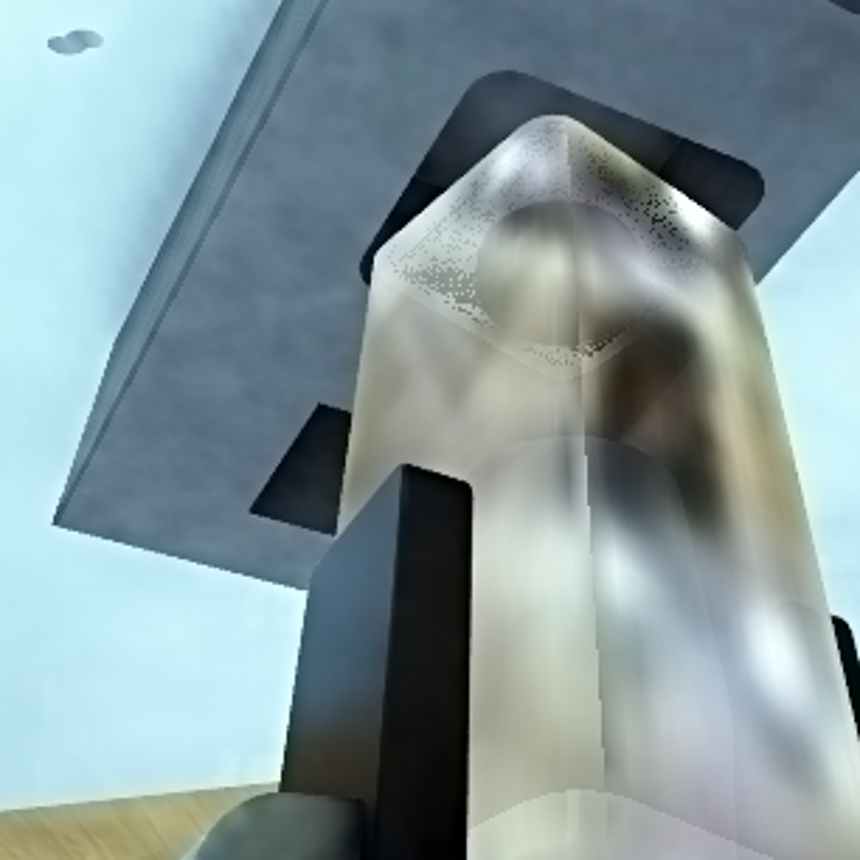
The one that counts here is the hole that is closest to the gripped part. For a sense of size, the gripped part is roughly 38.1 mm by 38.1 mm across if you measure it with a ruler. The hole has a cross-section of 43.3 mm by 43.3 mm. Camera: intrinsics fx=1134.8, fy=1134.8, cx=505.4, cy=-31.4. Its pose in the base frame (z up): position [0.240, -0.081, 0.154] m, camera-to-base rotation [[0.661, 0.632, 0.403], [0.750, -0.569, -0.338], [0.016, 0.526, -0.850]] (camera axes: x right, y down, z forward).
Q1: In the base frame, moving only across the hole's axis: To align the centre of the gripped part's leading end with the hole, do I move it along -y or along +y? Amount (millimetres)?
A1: +y, 1.2 mm
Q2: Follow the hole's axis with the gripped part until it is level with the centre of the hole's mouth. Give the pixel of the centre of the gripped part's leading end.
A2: (557, 241)
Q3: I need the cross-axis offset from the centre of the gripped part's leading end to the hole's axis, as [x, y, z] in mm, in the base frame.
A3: [-1.4, 1.2, 0.0]
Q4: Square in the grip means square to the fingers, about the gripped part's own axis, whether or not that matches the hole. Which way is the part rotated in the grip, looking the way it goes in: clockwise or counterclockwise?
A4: clockwise
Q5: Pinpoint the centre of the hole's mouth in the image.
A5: (557, 231)
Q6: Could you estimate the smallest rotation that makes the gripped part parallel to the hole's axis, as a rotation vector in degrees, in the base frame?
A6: [-2, 0, 0]
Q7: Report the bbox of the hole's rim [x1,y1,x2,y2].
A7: [346, 57, 782, 374]
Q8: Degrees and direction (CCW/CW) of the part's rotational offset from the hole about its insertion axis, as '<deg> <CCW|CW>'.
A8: 14 CW
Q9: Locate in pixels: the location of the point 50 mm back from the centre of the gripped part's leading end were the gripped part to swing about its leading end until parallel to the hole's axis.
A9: (587, 634)
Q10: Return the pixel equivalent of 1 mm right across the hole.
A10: 7.4
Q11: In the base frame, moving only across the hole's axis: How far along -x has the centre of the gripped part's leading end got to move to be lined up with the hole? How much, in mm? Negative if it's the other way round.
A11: 1.4
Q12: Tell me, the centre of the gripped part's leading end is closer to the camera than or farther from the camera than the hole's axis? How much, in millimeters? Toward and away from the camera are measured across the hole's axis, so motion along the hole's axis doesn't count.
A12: farther, 1.8 mm
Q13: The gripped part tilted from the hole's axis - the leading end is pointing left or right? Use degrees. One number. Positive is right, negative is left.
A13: 1
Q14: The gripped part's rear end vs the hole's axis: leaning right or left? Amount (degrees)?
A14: left, 1°
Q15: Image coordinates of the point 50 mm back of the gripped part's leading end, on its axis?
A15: (575, 639)
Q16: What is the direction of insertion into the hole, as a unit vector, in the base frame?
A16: [0.00, 0.00, -1.00]
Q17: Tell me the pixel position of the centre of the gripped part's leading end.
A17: (558, 252)
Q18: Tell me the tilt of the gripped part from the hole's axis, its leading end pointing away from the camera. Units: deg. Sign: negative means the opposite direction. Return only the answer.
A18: -1
